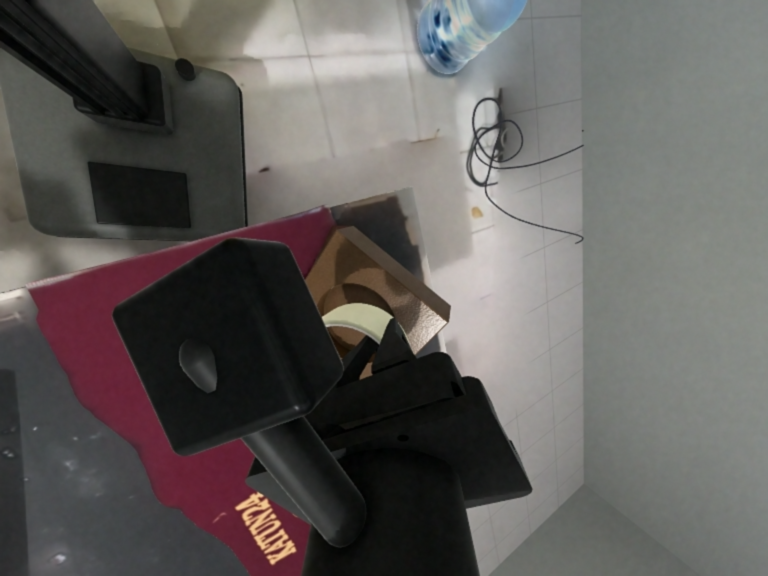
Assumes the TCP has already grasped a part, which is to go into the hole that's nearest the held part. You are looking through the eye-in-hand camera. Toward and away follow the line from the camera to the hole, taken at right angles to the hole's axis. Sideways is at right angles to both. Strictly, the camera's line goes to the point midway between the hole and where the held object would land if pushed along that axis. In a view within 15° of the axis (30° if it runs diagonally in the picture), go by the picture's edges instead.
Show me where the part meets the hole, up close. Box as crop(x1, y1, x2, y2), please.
crop(240, 230, 460, 450)
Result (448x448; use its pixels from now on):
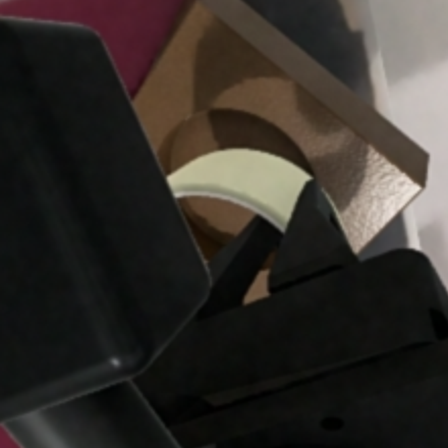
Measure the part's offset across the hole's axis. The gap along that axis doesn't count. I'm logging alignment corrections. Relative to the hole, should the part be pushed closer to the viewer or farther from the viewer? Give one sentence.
It should be pushed farther from the viewer.
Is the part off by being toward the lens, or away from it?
Toward the lens, 14.2 mm.
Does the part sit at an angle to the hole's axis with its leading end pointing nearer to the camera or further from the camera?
further
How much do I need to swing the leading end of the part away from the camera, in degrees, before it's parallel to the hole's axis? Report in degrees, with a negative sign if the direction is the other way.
-9
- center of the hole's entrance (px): [233, 193]
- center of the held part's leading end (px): [244, 249]
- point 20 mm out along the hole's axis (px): [217, 211]
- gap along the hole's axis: 48.3 mm
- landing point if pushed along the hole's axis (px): [279, 199]
